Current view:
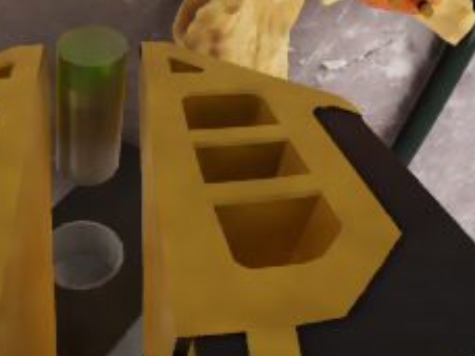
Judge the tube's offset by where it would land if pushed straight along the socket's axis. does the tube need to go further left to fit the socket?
yes
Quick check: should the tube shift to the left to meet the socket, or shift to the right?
It should shift to the left.
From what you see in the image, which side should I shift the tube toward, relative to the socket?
The left
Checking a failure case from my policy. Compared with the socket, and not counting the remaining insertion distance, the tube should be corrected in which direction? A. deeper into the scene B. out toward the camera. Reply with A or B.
B
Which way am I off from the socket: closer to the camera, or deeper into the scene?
Deeper into the scene.
